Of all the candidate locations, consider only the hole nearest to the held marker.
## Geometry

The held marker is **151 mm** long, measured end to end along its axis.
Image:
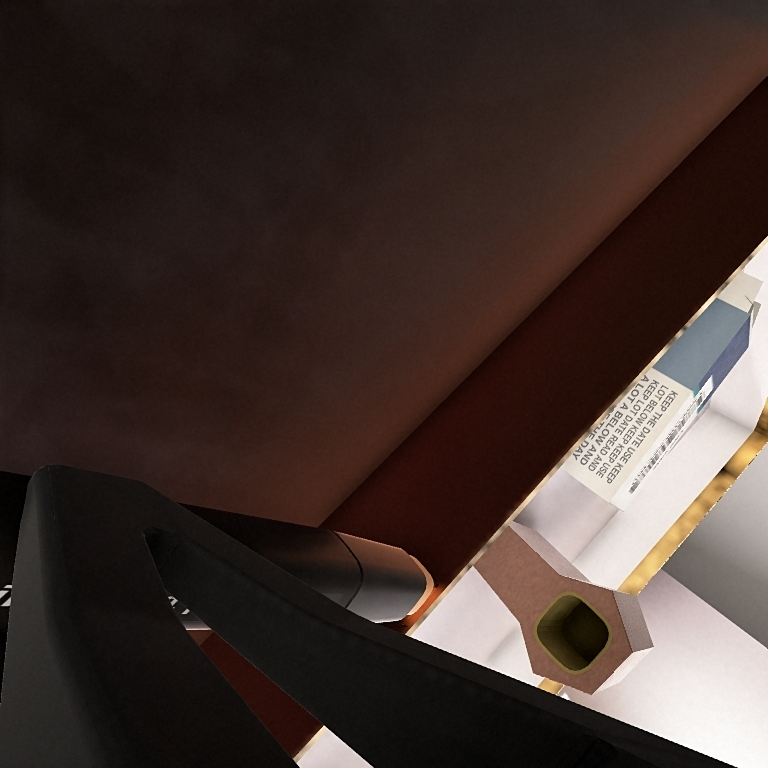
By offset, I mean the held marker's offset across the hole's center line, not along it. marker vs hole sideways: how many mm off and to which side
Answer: 10.4 mm, left
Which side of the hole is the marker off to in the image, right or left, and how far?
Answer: Left, 10.4 mm
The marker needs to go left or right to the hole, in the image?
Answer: Right
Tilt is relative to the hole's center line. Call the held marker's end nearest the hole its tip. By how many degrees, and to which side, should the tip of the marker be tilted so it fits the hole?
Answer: 5.2° to the left
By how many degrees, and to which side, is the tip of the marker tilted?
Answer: 5.2° to the right
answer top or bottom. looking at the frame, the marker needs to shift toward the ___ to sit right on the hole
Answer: bottom
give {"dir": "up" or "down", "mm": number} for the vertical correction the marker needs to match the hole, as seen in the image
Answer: {"dir": "down", "mm": 10.7}
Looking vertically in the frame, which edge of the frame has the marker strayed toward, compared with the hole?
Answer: The top edge
